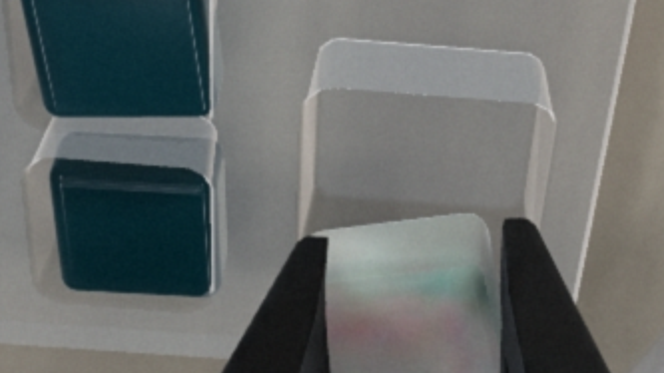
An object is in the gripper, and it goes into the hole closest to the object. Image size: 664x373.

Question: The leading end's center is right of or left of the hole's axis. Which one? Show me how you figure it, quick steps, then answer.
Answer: Leading end at (406, 274), hole at (422, 189)
Gap along the axis ≈ 10.7 mm
Pushed straight in, it lands at (409, 212)
Its miss has a component of 12.7 px left
Scale that way ≈ 8.4 px/mm
Offset = 12.7 / 8.4 = 1.5 mm
So: Left
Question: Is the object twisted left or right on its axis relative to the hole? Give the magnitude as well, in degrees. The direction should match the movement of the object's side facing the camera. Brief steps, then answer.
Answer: Across its leading end, its midline runs from (318, 285) to (496, 263)
Matched to the hole, that would run from (316, 268) to (496, 280)
So it's rolled about 15° left
So: Left, 15°
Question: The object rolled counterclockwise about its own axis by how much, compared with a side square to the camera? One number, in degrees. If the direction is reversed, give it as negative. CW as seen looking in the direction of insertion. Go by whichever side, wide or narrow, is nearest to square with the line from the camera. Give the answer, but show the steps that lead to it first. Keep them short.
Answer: Across its leading end, its midline runs from (318, 285) to (496, 263)
Square to the camera, that would run from (316, 271) to (496, 277)
So it's rolled about 12° counterclockwise
So: +12
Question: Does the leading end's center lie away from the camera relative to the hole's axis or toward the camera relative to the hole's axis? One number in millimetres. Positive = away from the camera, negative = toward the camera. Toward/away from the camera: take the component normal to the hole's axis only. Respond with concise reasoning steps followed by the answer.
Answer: Leading end at (406, 274), hole at (422, 189)
Gap along the axis ≈ 10.7 mm
Pushed straight in, it lands at (409, 212)
Its miss has a component of 23.6 px away from the camera
Scale that way ≈ 6.4 px/mm
Offset = 23.6 / 6.4 = 3.7 mm
So: +3.7
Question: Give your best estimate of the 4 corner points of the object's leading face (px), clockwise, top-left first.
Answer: (300, 225), (483, 202), (507, 321), (335, 341)
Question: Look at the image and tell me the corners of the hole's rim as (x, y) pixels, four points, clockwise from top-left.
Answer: (303, 87), (561, 108), (531, 282), (295, 264)
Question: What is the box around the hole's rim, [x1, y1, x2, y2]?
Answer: [295, 87, 561, 282]
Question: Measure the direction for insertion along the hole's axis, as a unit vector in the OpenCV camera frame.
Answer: [0.01, -0.61, 0.79]
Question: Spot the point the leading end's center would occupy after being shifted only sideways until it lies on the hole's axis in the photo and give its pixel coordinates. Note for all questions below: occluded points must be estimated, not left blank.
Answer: (421, 251)
